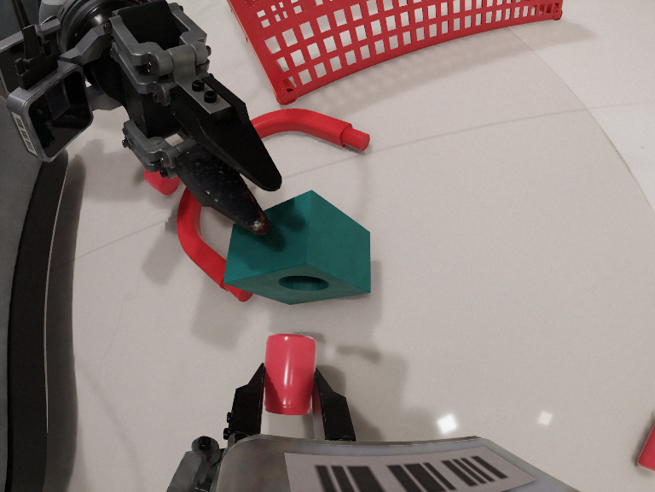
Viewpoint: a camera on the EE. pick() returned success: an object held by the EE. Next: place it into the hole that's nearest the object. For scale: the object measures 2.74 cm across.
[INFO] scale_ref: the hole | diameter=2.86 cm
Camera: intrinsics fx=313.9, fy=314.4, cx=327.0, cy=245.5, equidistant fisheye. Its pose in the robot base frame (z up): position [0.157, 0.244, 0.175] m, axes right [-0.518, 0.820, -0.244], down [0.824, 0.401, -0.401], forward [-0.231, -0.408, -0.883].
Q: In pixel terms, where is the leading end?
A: (291, 335)
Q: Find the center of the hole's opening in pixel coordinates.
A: (303, 283)
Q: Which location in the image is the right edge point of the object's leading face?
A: (315, 337)
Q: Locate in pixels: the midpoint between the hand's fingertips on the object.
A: (288, 368)
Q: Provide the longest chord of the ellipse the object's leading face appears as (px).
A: 48
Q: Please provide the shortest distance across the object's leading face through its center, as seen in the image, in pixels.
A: 4
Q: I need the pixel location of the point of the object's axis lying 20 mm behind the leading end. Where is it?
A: (289, 371)
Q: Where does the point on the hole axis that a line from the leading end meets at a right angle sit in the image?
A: (300, 335)
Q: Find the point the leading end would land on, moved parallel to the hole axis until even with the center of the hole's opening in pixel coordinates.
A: (295, 286)
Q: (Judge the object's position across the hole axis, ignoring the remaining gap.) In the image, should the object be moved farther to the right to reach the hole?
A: Yes
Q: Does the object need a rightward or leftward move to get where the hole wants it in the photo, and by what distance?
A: Rightward, 4.4 mm
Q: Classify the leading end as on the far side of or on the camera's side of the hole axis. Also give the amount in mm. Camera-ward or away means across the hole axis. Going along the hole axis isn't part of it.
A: 5.4 mm to the far side
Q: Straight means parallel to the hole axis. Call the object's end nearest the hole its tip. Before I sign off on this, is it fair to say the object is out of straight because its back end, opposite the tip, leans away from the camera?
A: Yes
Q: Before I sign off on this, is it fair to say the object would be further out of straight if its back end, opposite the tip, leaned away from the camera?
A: Yes
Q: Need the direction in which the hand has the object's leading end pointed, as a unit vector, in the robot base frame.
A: [-0.88, -0.48, 0.04]
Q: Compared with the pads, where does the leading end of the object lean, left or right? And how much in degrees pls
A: 1.1 degrees left
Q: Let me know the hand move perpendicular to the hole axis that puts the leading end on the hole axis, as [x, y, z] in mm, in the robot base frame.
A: [-3.0, 5.2, 3.5]
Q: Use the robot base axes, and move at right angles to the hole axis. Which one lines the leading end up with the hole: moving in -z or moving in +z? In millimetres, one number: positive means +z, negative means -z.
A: 3.5
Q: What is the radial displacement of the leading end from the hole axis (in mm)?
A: 7.0
